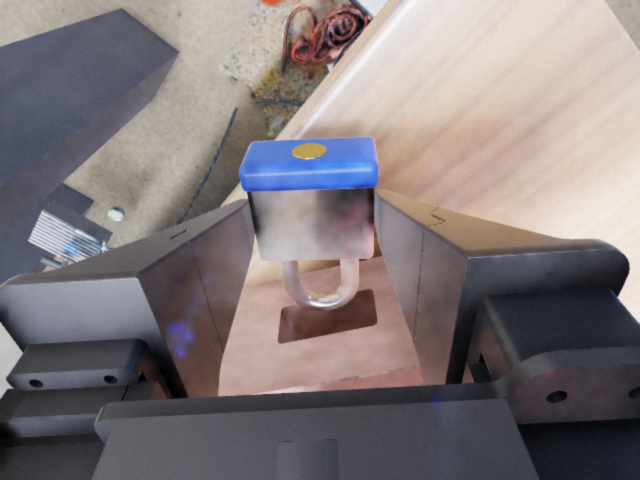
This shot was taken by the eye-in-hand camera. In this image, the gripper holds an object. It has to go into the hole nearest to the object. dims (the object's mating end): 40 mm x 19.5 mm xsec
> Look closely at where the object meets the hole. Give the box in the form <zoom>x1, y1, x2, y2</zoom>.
<zoom>140, 110, 450, 420</zoom>
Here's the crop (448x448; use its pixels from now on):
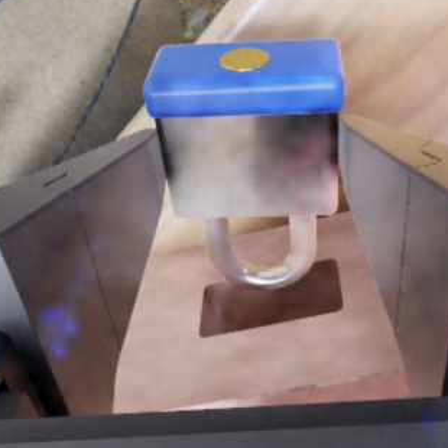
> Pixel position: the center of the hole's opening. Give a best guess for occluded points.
(269, 297)
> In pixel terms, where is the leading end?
(264, 286)
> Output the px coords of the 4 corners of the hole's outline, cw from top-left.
(204, 285), (336, 257), (344, 310), (198, 339)
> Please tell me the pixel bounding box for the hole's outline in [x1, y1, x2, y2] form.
[198, 257, 344, 339]
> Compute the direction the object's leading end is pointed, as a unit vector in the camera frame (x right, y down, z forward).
[0.07, 0.79, 0.61]
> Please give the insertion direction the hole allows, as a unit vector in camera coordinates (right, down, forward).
[0.28, 0.79, 0.55]
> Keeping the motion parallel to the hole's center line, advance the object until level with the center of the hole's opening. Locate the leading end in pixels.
(268, 295)
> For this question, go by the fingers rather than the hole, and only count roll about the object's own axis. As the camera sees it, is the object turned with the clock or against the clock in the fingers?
with
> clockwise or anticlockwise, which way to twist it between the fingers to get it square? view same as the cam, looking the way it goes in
anticlockwise
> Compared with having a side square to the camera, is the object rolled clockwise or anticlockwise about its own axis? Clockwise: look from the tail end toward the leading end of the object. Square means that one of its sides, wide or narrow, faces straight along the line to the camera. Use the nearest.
clockwise
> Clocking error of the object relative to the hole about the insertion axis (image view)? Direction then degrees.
CW 3 deg
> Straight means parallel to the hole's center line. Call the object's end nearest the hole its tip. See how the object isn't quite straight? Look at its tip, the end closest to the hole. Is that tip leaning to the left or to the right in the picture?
Left
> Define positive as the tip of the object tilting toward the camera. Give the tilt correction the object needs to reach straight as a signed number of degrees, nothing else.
6
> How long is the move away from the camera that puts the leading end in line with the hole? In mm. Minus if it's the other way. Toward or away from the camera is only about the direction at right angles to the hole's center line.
-0.6
